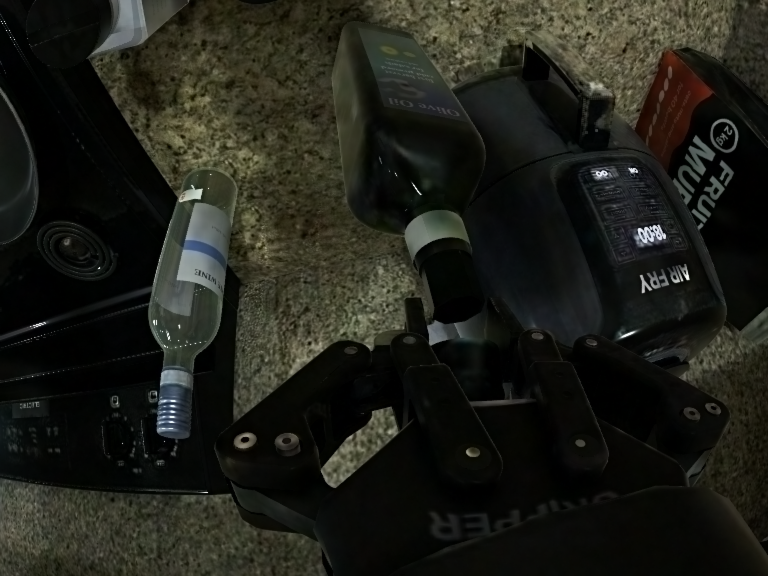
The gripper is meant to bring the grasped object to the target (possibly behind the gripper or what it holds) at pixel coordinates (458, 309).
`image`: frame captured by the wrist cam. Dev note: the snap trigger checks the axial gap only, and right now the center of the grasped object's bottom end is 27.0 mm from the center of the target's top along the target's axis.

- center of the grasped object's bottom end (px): x=460, y=354
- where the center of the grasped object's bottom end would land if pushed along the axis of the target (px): x=445, y=298
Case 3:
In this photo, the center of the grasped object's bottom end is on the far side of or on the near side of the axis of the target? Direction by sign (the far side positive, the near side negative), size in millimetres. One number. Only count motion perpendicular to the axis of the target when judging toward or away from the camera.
-13.4
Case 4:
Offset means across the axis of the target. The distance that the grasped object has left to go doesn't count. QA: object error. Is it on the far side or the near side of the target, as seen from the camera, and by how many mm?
Near side, 13.4 mm
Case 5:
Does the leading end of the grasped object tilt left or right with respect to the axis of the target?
right
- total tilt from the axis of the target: 9°
